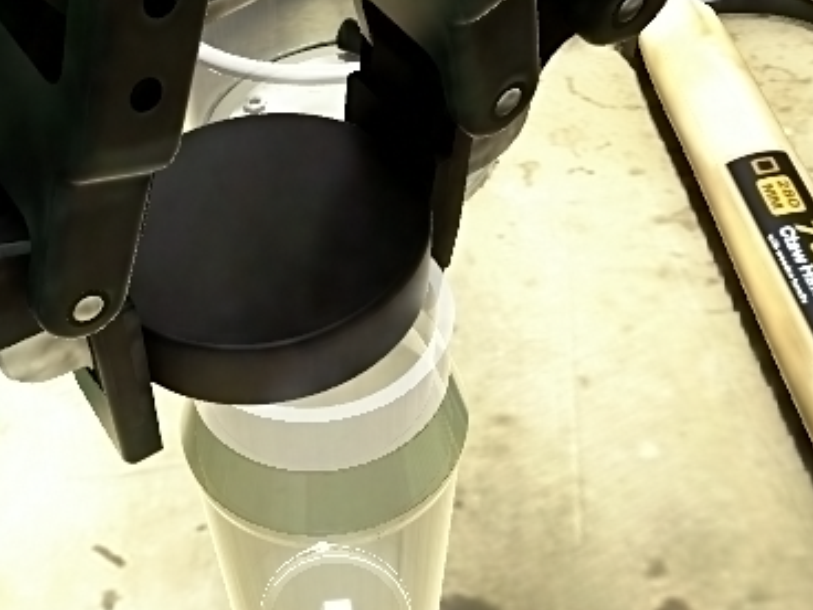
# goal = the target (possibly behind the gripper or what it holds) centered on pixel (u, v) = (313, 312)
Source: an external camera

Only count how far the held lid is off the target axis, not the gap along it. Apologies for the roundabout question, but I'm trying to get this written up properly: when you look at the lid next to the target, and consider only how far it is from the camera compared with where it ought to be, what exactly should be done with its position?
Move it closer to the camera

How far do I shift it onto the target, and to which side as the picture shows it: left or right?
7.2 mm to the right

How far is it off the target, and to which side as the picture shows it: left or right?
7.2 mm to the left

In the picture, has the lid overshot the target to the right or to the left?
It has overshot to the left.
